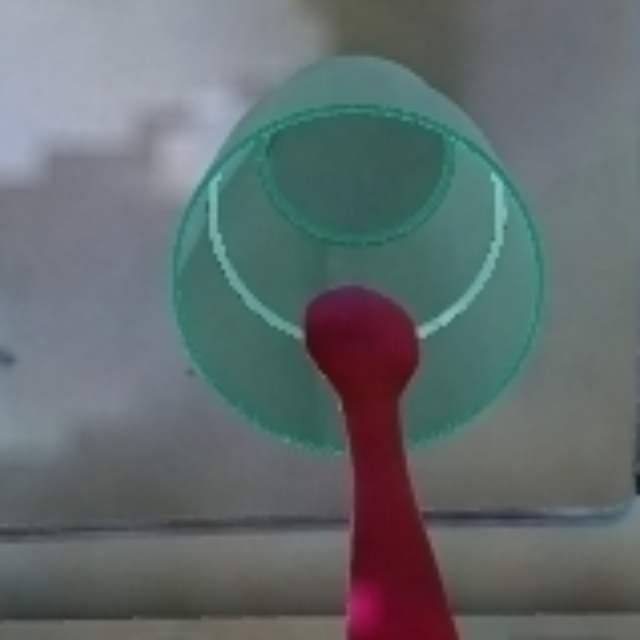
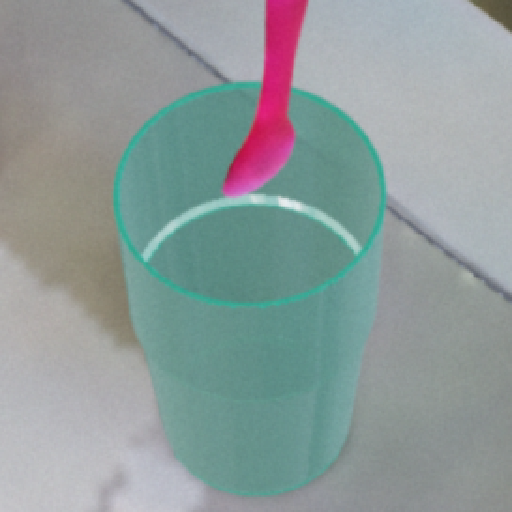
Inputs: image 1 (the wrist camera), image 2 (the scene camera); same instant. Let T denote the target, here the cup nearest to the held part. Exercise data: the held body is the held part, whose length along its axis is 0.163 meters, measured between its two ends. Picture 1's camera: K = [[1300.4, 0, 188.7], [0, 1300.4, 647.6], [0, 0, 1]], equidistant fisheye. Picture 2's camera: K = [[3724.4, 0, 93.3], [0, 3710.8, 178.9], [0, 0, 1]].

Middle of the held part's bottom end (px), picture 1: [357, 289]
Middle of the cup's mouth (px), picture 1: [357, 288]
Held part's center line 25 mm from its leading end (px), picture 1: [364, 340]
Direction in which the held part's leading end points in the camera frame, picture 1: [0.05, -0.67, 0.74]
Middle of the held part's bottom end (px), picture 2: [249, 190]
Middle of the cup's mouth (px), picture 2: [249, 191]
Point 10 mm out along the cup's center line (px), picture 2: [249, 174]
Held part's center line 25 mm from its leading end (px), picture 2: [257, 148]
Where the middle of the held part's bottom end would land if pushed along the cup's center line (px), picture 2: [249, 191]
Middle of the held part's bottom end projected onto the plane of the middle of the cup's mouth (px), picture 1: [357, 287]
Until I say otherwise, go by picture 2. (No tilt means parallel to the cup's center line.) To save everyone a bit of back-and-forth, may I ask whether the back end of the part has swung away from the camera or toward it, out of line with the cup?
Toward
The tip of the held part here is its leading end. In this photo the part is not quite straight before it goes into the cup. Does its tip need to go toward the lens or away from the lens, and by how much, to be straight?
Toward the lens, 3°
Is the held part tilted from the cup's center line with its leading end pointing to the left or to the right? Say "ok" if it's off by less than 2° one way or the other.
Left
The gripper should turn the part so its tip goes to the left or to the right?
So the tip goes to the right.
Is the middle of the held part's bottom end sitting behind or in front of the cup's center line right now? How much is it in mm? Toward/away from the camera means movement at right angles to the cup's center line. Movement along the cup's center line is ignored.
0.0 mm
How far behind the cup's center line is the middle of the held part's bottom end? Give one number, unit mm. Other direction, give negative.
0.0
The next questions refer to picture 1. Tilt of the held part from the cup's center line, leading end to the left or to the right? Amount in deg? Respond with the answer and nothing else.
Left, 4°
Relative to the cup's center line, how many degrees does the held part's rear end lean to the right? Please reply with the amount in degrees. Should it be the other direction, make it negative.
+4
